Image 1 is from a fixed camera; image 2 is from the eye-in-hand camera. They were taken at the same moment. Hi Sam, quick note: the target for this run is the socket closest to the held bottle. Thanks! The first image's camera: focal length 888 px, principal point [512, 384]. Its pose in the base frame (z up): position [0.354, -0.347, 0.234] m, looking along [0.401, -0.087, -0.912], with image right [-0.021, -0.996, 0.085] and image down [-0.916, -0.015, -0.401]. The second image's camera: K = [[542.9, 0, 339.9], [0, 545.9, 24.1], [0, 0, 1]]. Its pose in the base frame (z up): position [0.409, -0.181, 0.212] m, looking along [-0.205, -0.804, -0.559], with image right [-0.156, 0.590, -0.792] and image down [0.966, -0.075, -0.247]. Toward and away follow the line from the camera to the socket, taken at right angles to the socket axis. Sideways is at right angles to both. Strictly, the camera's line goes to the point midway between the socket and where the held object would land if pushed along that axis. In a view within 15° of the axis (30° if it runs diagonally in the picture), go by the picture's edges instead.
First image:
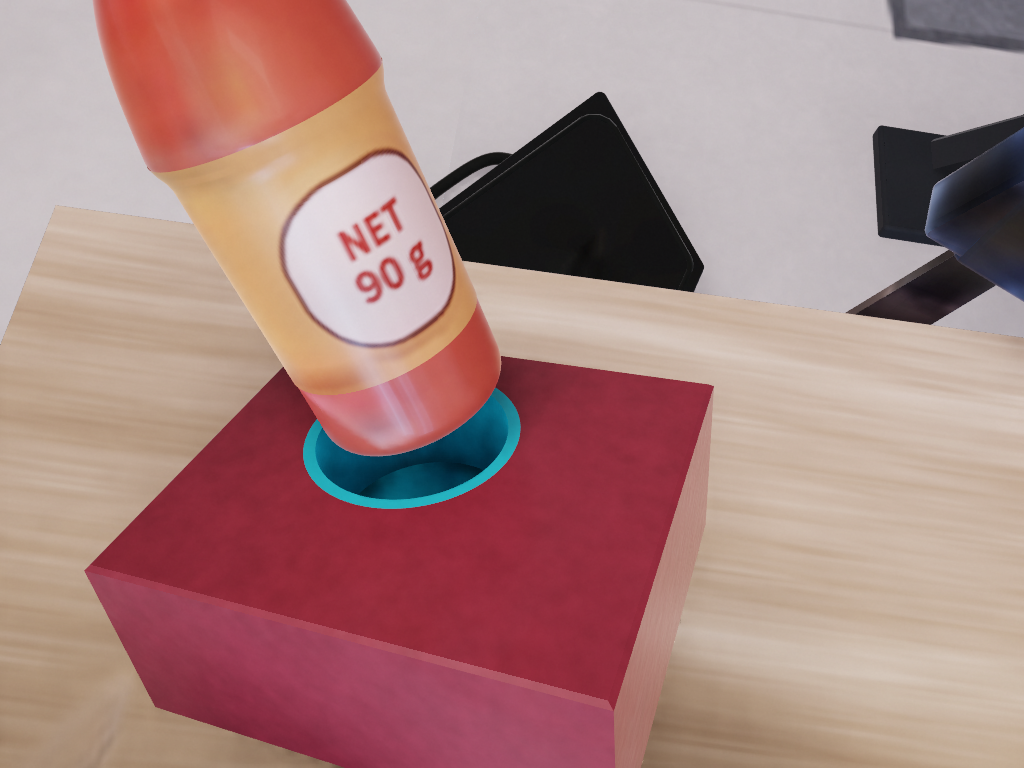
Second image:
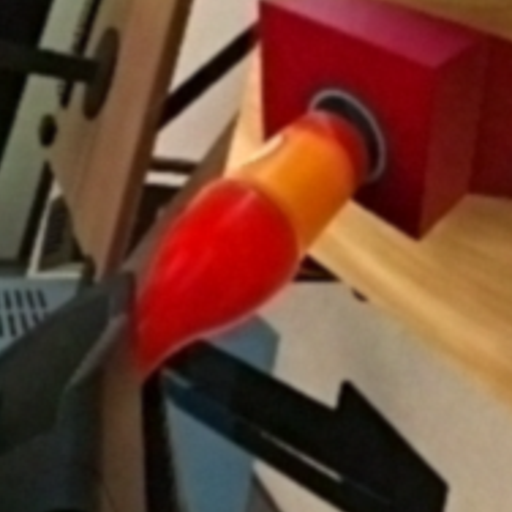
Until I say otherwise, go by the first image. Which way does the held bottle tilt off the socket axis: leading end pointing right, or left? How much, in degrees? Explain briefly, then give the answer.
Leading end at [420, 402]
50 mm back along its center line: [277, 131]
If it were straight, that would be at [368, 112]
The difference has a component of 94.4 px left
At about 7.25 px/mm, that's 94.4 / 7.25 = 13.0 mm
Its tail end leans asin(13.0 / 50) = 15° that way, so its leading end points right
So: Right, 15°

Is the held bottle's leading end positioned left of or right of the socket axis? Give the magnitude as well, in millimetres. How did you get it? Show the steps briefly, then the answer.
Leading end at [420, 402], socket at [412, 433]
Gap along the axis ≈ 5.3 mm
Pushed straight in, it lands at [424, 426]
Its miss has a component of 13.4 px right
Scale that way ≈ 5.81 px/mm
Offset = 13.4 / 5.81 = 2.3 mm
So: Right, 2.3 mm

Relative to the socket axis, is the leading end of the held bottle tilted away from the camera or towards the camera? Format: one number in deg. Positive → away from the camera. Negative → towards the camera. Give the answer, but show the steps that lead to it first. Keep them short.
If it were straight, the held bottle would be seen about 54° from end-on
It's seen about 59° from end-on
Its tail end leans 59 - 54 = 5° away from the camera, so its leading end points towards the camera
So: -5

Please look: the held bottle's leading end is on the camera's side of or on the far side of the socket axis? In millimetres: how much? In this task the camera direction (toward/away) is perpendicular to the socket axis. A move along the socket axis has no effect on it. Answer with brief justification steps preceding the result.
The first image: leading end at [420, 402], socket at [412, 433]
The second image: leading end at [331, 147], socket at [344, 137]
Let g be the gap along the axis, d the offset away from the first image's camera, and s the offset to the right in the first image
s ≈ 2.3 mm
In the first image it looks 5.0 mm out along the axis: 0.79 g + 0.61 d - 0.01 s = 5.0
In the second image it looks 0.8 mm across the axis (down is positive): 0.96 d - 0.27 s = 0.8
Solving: g = 5.2 mm, d = 1.5 mm
So: Far side, 1.5 mm
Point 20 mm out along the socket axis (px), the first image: [393, 336]
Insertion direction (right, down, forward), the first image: [0.08, 0.81, 0.58]
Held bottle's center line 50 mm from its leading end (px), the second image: [251, 228]
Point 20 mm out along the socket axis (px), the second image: [305, 162]
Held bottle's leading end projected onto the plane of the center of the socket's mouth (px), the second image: [341, 141]

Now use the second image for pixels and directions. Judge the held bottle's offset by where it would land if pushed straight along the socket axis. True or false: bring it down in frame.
False

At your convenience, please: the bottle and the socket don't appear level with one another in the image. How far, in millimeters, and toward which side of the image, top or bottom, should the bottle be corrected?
Toward the top, 0.7 mm
